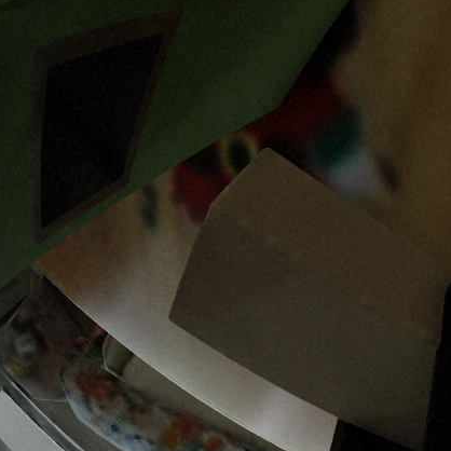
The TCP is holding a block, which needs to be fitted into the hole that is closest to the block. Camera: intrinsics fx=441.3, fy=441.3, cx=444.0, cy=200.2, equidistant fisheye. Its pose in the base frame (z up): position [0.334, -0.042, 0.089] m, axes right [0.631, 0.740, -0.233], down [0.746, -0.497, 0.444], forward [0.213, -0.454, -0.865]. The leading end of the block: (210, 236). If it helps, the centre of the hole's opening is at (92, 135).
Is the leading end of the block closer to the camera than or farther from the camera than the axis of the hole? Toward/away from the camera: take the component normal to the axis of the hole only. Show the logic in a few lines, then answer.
Leading end at (210, 236), hole at (92, 135)
Gap along the axis ≈ 18.1 mm
Pushed straight in, it lands at (122, 144)
Its miss has a component of 27.8 px farther from the camera
Scale that way ≈ 3.69 px/mm
Offset = 27.8 / 3.69 = 7.5 mm
Answer: farther
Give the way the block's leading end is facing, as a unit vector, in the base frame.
[-0.97, -0.20, 0.16]
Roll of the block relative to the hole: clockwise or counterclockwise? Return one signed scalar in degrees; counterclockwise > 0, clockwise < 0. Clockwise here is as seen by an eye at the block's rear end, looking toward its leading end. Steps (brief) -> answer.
Across its leading end, its midline runs from (182, 271) to (234, 207)
Matched to the hole, that would run from (181, 273) to (235, 205)
So it's rolled about 4° clockwise
Answer: -4
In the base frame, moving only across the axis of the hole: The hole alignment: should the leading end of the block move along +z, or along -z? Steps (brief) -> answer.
Move down in the image ≈ 2.2 mm, along [0.09, -0.58, 0.81]
Move farther from the camera ≈ -7.5 mm, along [0.13, -0.80, -0.59]
z: 2.2 × 0.81 + -7.5 × -0.59 = 6.2 mm
Answer: +z
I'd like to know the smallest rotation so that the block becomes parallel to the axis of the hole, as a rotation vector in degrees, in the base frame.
[1, -9, -2]
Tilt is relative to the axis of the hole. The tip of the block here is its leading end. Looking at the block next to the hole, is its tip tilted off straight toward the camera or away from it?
Its tip is tilted off toward the camera.
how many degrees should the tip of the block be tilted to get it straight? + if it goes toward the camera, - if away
-4°
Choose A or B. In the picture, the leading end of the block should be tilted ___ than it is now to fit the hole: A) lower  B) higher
B
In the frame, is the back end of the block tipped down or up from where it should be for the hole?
up
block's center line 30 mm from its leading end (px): (403, 354)
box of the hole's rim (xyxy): [41, 32, 165, 229]
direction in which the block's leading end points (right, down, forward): [-0.79, -0.55, -0.26]
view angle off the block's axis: 82°
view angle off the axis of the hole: 59°
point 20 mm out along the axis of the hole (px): (200, 252)
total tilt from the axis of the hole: 10°
